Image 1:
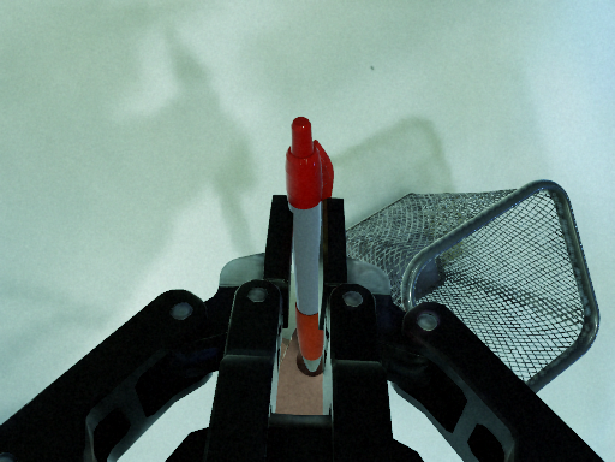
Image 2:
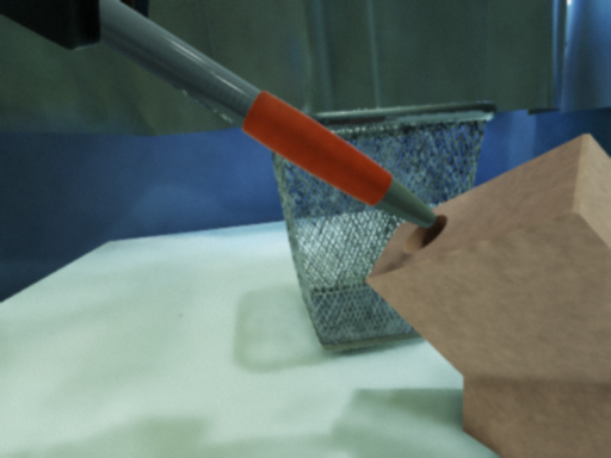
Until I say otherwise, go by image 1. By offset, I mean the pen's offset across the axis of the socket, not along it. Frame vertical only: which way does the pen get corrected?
Toward the top
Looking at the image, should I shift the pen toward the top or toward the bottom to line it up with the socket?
Shift it toward the top of the image.
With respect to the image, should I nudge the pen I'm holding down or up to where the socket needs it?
up
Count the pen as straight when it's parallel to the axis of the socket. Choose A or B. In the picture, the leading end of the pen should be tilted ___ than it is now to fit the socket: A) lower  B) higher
B
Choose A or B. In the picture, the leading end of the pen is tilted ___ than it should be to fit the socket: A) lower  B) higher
A
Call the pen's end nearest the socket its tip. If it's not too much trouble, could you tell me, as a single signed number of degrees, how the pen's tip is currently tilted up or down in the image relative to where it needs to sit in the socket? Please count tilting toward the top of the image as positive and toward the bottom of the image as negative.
-9.1°
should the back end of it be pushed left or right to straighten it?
right
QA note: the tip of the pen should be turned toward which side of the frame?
Left
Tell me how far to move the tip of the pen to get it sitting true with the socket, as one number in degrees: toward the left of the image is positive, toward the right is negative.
11.7°
